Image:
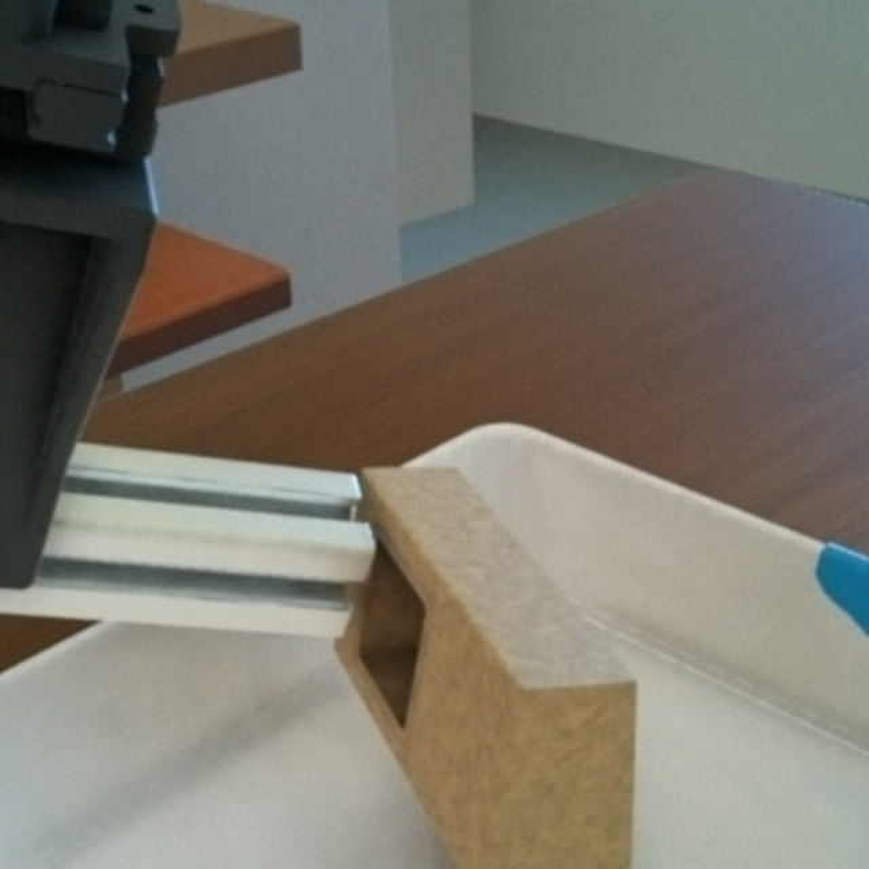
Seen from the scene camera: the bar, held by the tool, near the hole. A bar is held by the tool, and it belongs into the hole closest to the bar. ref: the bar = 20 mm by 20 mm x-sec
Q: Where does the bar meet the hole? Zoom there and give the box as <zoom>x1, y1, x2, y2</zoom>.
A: <zoom>0, 280, 540, 820</zoom>
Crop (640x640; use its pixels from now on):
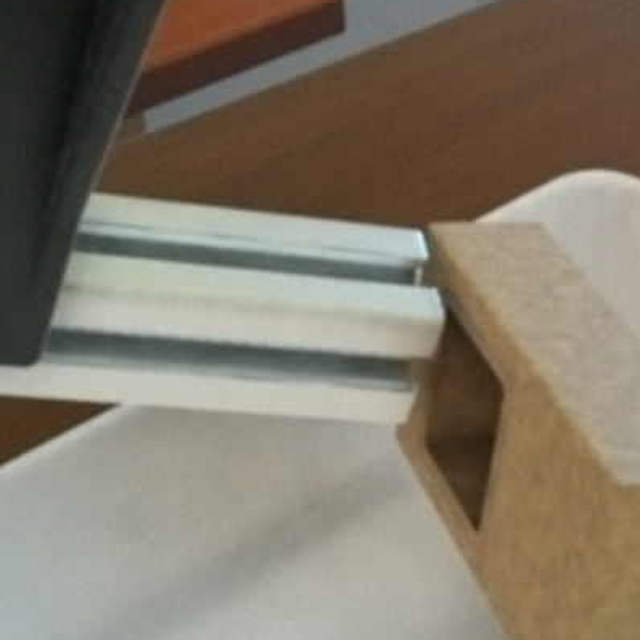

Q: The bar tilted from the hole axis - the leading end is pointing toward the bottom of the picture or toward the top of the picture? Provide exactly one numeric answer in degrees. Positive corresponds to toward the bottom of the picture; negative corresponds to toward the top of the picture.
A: 7

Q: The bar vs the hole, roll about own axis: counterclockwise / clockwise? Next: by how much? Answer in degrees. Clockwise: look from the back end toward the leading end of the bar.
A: Clockwise, 13°

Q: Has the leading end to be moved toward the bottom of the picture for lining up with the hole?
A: Yes

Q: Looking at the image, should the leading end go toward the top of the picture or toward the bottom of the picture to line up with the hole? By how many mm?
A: Down, 12.9 mm

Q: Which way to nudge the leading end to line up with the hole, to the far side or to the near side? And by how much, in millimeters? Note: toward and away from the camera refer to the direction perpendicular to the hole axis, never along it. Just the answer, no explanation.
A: Near side, 8.8 mm

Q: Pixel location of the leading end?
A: (411, 326)

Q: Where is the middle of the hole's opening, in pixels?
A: (462, 417)

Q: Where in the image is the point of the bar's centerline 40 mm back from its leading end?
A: (127, 299)

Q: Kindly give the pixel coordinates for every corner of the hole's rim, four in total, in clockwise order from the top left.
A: (446, 302), (506, 387), (478, 537), (423, 443)

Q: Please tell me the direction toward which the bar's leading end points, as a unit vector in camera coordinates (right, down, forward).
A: [0.92, 0.12, 0.36]

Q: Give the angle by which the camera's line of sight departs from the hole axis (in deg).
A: 69°

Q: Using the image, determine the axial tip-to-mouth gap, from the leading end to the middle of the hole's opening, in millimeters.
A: 3.7 mm

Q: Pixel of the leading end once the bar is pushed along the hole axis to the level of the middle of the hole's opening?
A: (435, 325)

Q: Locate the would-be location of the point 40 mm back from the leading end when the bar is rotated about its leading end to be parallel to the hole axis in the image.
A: (127, 337)

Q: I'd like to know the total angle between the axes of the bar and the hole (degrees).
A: 7°
